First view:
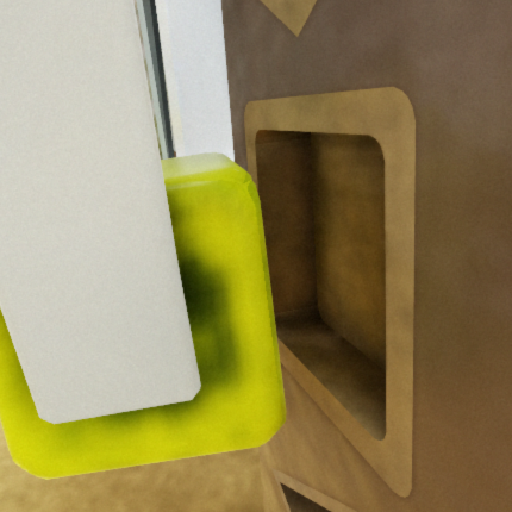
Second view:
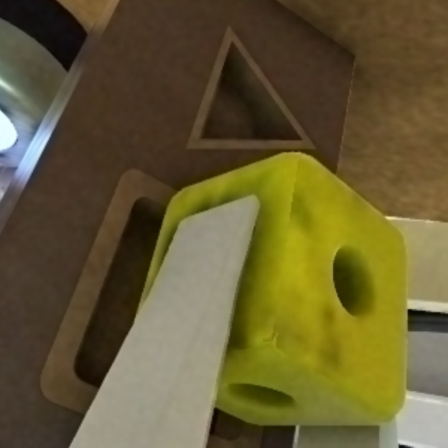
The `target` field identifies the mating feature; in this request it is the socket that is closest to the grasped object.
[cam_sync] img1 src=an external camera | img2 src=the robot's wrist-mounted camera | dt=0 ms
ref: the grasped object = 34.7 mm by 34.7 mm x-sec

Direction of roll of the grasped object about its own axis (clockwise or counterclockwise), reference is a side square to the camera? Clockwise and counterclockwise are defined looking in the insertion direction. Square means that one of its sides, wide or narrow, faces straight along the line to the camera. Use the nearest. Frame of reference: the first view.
Clockwise
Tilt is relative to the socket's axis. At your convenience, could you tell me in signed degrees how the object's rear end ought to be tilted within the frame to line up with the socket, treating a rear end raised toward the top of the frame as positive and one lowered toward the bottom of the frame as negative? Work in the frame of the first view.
-2°
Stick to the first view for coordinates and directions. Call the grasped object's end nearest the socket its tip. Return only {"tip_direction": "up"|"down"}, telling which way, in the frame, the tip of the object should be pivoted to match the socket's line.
{"tip_direction": "up"}
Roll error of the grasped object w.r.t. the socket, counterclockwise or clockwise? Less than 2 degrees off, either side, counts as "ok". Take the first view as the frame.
ok
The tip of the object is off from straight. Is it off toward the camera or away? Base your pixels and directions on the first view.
toward
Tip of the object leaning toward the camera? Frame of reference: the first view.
Yes
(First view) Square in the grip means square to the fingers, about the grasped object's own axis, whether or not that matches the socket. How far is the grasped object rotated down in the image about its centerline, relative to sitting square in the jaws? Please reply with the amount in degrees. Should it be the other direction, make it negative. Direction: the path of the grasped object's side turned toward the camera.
-2
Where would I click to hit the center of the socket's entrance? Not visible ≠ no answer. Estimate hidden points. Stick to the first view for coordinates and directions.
(308, 261)
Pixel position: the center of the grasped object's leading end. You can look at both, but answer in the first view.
(255, 273)
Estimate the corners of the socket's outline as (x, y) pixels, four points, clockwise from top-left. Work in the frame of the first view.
(253, 129), (384, 135), (386, 451), (268, 327)
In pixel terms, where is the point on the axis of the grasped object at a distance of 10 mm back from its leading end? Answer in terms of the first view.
(187, 283)
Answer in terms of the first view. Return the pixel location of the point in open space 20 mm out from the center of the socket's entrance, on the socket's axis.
(178, 285)
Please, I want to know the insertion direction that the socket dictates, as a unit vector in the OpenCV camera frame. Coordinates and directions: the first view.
[0.97, -0.16, 0.20]
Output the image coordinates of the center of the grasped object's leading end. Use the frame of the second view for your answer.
(208, 305)
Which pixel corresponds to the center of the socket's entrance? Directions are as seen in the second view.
(186, 313)
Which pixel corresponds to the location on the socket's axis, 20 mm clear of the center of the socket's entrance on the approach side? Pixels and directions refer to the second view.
(240, 297)
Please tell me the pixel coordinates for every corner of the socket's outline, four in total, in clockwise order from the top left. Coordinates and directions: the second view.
(138, 191), (276, 265), (239, 445), (68, 375)
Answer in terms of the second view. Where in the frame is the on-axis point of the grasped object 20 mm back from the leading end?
(286, 292)
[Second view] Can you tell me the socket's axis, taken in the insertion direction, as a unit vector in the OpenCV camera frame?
[-0.54, 0.41, 0.74]
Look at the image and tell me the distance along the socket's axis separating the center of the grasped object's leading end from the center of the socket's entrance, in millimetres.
8.5 mm
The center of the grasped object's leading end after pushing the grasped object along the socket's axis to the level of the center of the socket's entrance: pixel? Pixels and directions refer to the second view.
(187, 312)
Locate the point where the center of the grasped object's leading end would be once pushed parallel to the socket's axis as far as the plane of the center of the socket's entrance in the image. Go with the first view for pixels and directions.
(308, 263)
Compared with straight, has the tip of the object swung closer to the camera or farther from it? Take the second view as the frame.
closer
